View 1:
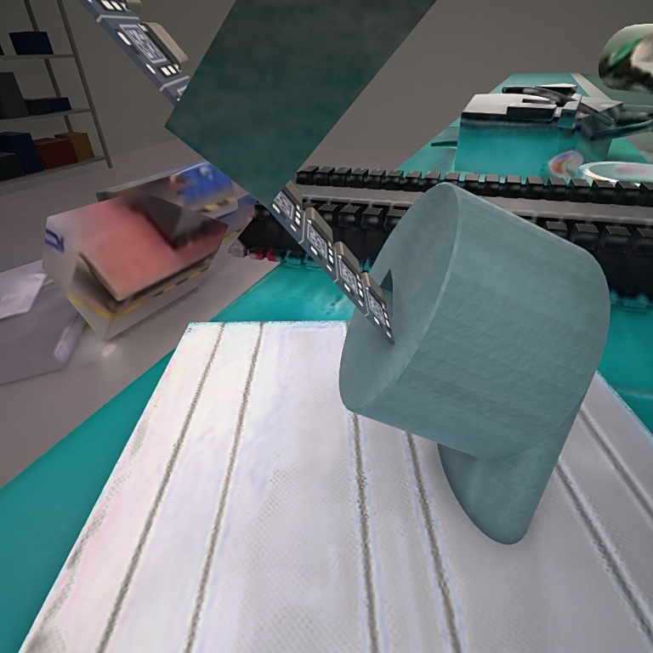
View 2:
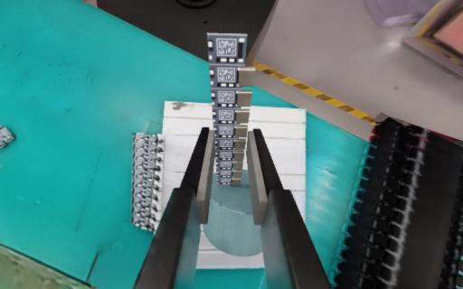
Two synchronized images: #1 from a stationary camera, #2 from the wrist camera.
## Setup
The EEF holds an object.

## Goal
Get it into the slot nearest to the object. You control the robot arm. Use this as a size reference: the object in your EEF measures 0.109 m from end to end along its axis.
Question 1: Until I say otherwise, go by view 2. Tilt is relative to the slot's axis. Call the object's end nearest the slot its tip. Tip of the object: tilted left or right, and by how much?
Right by 2°

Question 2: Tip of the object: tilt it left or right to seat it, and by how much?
Left by 2°

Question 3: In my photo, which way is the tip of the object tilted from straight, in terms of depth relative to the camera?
Away from the camera

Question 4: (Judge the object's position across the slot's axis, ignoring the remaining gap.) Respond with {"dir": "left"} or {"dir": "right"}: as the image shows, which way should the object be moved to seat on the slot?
{"dir": "right"}

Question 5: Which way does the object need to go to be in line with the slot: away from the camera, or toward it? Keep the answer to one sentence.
It needs to go away from the camera.
